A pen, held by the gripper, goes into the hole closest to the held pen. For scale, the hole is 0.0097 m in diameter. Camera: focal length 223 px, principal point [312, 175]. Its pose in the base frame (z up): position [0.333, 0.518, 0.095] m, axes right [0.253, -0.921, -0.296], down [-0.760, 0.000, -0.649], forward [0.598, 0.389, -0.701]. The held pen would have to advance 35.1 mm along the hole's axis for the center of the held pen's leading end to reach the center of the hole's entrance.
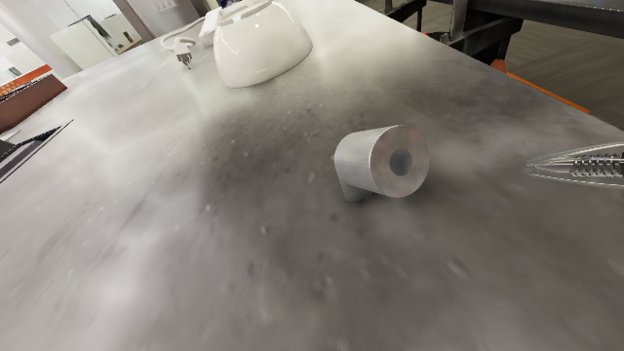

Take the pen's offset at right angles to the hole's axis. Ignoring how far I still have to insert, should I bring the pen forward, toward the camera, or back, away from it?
I should bring it forward.
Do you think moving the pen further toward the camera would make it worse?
No
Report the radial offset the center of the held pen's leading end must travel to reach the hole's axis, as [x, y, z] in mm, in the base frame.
[-1.5, 1.8, 0.7]
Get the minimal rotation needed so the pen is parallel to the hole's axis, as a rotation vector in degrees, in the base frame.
[0, -4, -5]
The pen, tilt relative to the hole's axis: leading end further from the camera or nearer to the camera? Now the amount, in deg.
3° nearer
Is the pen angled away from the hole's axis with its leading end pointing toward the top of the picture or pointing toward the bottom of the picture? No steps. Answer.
Down
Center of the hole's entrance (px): [401, 162]
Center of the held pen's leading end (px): [530, 166]
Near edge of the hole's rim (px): [389, 161]
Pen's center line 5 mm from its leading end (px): [565, 165]
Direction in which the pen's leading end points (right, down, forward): [-0.36, -0.01, 0.93]
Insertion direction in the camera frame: [-0.31, -0.10, 0.95]
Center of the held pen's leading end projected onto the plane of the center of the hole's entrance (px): [406, 160]
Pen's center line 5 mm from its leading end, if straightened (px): [564, 168]
